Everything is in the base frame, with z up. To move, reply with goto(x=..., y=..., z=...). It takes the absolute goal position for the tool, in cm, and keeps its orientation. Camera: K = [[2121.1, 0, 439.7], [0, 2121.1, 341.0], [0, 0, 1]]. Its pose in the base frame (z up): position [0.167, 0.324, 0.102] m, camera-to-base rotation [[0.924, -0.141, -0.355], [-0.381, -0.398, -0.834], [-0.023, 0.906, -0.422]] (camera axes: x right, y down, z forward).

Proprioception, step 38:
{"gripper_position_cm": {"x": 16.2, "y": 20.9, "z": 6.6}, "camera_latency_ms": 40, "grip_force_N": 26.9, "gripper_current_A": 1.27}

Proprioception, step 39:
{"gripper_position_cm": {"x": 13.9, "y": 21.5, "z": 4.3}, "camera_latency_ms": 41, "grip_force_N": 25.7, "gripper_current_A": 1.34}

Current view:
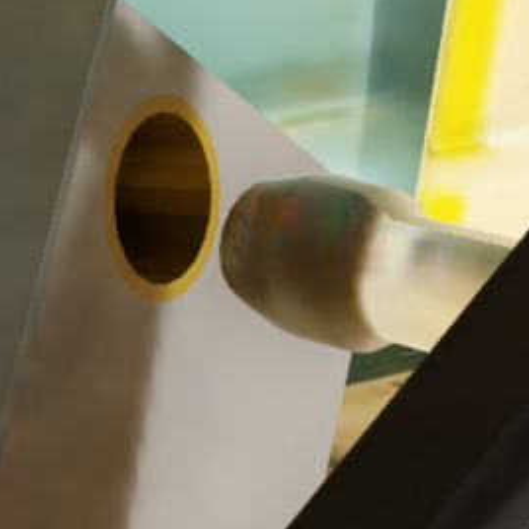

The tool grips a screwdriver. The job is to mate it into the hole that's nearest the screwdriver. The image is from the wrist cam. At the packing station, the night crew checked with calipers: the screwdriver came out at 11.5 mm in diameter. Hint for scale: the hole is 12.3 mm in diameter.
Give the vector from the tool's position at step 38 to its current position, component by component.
{"x": -2.3, "y": 0.6, "z": -2.3}

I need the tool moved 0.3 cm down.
goto(x=13.9, y=21.5, z=4.0)
